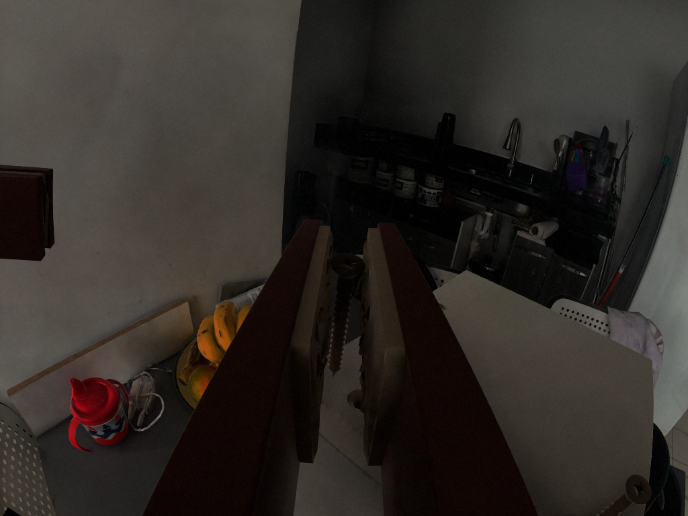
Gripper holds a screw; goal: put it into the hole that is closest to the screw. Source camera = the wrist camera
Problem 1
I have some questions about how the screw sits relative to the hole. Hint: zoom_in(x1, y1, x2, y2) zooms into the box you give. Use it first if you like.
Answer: zoom_in(260, 260, 430, 430)
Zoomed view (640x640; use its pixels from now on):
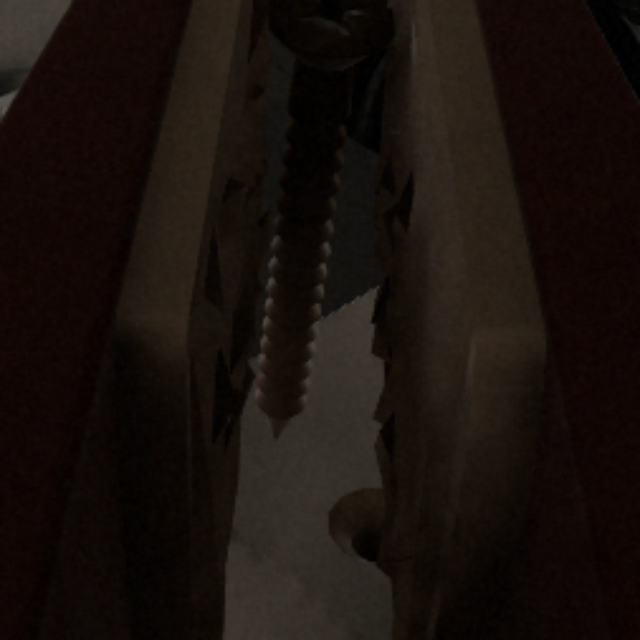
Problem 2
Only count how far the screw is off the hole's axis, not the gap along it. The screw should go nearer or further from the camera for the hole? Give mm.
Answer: Nearer, 2.0 mm.
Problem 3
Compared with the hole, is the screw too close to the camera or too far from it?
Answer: Too far
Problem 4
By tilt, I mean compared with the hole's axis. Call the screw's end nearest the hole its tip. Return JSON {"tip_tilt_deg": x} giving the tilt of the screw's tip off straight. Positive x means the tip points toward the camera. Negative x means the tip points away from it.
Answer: {"tip_tilt_deg": -7}
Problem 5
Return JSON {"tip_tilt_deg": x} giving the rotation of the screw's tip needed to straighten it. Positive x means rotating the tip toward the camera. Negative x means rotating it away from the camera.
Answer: {"tip_tilt_deg": 7}
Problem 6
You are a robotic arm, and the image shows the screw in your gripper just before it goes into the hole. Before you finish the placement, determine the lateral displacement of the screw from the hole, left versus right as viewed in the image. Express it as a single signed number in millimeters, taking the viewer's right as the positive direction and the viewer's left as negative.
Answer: -8.5 mm
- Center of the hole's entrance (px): [380, 526]
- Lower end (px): [275, 440]
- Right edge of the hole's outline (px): [425, 532]
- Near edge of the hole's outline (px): [376, 559]
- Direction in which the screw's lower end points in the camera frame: [-0.10, 0.84, 0.53]
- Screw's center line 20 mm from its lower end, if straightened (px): [304, 215]
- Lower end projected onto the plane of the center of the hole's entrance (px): [269, 487]
